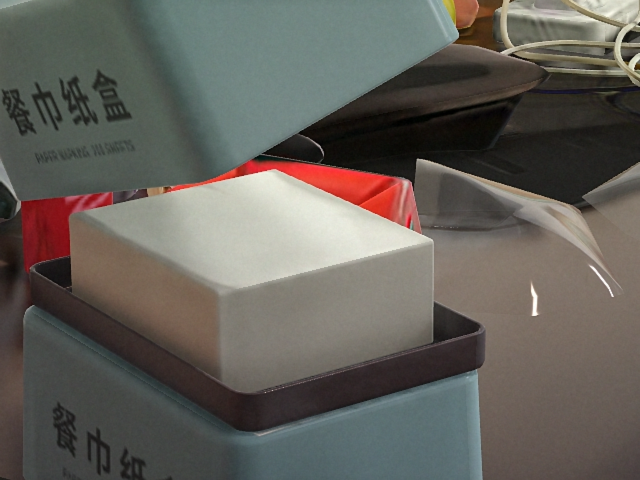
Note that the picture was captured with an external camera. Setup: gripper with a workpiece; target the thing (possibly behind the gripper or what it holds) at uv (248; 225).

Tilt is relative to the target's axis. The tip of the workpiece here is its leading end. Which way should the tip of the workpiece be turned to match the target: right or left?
Left
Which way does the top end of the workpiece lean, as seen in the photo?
Left
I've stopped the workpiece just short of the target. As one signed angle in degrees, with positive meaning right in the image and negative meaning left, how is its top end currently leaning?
-24°
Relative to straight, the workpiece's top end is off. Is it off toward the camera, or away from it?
away
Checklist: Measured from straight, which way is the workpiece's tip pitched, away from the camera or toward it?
The tip is pitched 7° toward the camera.
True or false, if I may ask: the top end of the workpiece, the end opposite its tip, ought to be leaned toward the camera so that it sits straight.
True
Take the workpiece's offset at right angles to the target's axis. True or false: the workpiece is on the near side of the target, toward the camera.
True
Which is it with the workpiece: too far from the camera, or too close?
Too close to the camera, 3.9 mm.
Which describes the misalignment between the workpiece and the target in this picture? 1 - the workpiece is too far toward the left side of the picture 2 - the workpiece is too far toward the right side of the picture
1
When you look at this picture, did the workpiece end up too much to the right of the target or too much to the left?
left
